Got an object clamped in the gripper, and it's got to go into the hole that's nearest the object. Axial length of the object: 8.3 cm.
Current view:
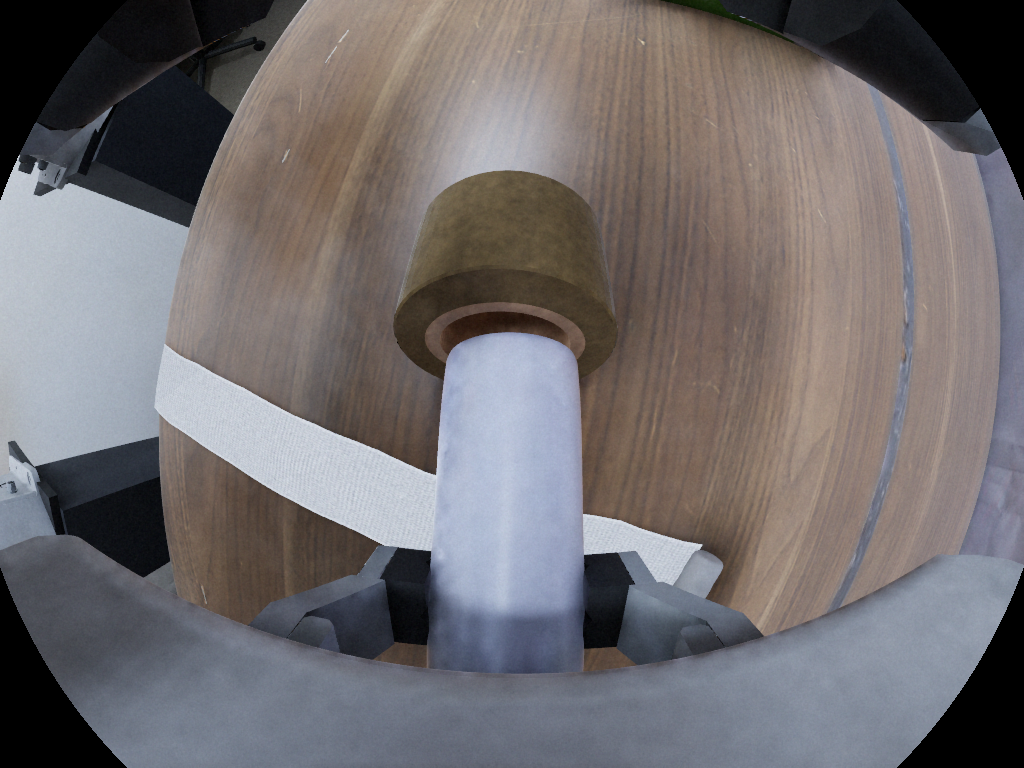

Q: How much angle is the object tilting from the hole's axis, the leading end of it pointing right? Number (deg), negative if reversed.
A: -1

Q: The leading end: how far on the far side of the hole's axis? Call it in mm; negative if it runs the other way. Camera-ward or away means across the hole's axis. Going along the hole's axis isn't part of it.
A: 0.6

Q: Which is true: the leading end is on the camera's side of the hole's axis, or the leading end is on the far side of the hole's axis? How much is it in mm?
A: far side, 0.6 mm

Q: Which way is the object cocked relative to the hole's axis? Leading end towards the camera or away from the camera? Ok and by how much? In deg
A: towards, 1°

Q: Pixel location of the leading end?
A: (512, 360)

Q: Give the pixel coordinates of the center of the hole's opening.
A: (504, 345)

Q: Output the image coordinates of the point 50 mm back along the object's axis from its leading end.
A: (507, 554)

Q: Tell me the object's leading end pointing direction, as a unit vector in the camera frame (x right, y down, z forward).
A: [0.02, -0.90, 0.43]

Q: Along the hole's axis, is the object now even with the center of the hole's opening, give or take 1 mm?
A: no

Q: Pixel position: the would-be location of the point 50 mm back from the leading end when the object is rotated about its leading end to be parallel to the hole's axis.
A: (505, 554)

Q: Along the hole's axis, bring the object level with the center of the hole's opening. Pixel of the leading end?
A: (512, 347)

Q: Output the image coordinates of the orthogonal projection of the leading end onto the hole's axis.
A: (504, 359)
